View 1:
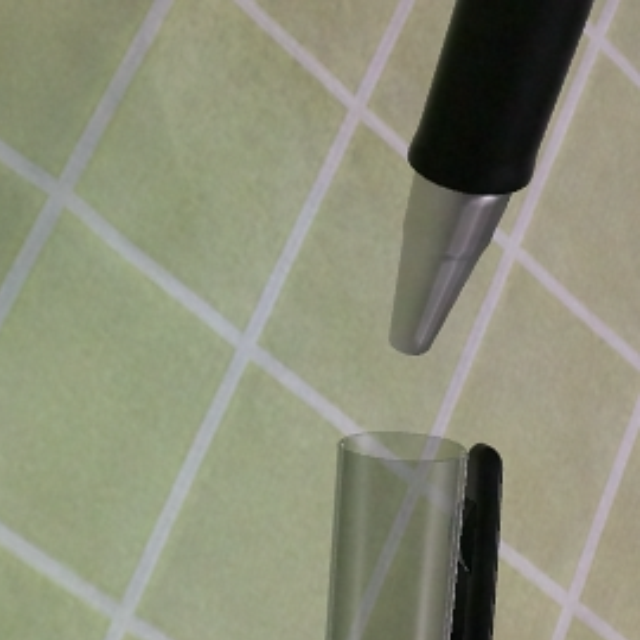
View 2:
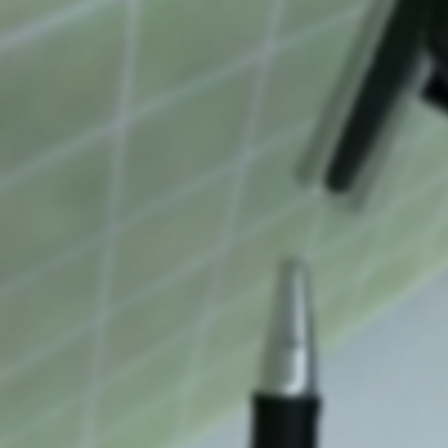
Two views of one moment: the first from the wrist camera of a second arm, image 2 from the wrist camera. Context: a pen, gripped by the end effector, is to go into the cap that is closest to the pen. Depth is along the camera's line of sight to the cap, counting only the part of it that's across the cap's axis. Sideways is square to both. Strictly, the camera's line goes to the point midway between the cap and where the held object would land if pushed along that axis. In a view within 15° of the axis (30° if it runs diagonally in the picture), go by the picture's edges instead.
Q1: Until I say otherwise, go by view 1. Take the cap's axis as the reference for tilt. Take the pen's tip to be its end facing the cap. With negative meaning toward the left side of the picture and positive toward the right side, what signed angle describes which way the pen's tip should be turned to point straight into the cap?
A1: +11°
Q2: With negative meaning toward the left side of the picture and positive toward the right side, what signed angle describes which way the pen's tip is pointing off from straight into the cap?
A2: -11°
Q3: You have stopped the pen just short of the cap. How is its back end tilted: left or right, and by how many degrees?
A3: Right, 11°
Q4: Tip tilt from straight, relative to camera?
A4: 22° away from the camera.
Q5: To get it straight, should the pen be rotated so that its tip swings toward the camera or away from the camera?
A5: Toward the camera
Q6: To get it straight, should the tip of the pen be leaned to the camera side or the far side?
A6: Lean it 22° to the camera side.
